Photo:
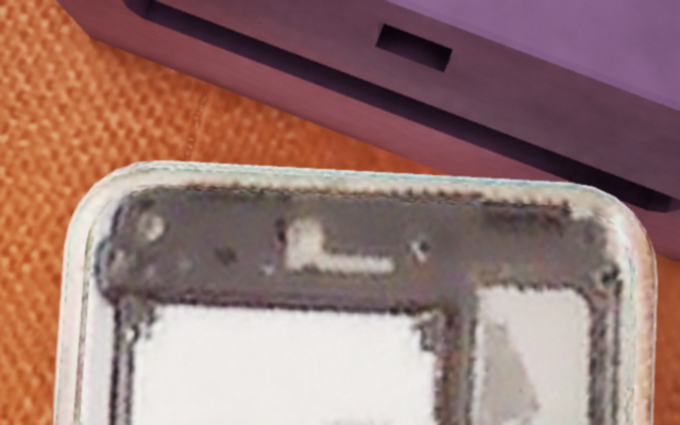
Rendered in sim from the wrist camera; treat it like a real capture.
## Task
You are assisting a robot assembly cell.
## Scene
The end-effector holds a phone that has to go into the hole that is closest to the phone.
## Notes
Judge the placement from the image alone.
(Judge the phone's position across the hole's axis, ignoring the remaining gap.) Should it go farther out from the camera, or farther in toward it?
Farther in toward the camera, 2.1 mm.
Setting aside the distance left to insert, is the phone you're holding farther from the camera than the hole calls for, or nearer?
Farther
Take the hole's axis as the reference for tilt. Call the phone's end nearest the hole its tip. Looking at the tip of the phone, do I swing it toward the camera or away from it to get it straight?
Away
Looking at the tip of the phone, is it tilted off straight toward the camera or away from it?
Toward
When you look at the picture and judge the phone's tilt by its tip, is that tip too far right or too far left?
The tip is too far left.
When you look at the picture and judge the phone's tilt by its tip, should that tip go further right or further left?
The tip should go further right.
